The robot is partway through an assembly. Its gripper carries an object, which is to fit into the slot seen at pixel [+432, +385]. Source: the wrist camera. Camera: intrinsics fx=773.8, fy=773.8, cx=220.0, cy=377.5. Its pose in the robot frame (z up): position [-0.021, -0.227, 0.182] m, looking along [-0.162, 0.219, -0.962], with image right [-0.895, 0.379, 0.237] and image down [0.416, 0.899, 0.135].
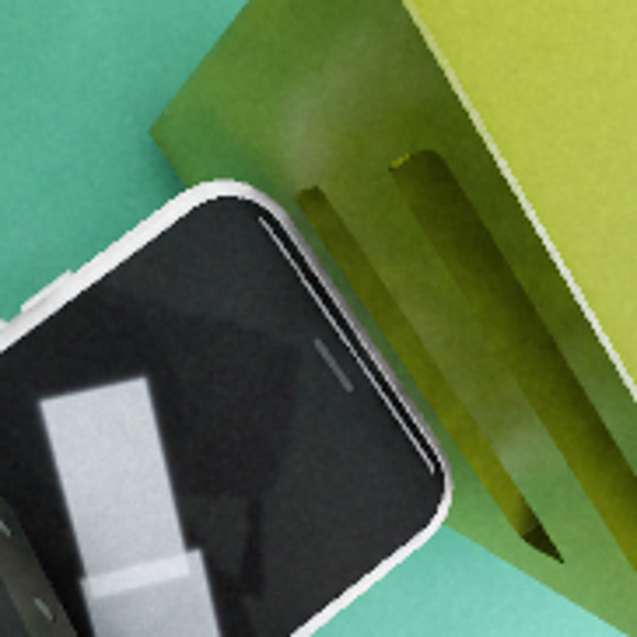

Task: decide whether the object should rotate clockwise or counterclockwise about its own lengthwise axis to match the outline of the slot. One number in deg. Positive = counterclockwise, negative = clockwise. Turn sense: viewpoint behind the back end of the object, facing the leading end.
0

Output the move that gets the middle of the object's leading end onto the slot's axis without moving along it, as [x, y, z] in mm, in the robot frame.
[-2.6, 11.0, 10.3]

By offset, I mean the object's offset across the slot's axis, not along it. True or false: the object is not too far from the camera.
False

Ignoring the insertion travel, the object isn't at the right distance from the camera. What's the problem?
It's too far from the camera.

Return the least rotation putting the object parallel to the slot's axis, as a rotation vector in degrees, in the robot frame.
[1, -3, 0]

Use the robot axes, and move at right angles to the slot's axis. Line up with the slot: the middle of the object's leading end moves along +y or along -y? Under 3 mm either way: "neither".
+y

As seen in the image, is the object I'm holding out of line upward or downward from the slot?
upward

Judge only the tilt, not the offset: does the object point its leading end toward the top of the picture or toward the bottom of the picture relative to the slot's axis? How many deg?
Down, 1°

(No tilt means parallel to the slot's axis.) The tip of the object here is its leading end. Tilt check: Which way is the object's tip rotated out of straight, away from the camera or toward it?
The tip is rotated 3° toward the camera.

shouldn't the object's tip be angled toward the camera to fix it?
no

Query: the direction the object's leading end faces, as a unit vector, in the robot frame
[-0.97, -0.23, 0.05]

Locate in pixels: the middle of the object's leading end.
x=361, y=332

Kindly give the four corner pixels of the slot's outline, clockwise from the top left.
x=289, y=193, x=319, y=184, x=570, y=568, x=521, y=541

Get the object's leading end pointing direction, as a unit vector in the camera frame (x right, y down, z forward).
[0.79, -0.60, 0.06]

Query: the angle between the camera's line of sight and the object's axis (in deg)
77°

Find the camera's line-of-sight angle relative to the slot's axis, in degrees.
72°

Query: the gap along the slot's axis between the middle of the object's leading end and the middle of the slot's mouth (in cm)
0.2 cm

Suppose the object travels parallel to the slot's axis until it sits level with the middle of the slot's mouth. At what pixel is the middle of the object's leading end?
x=369, y=325
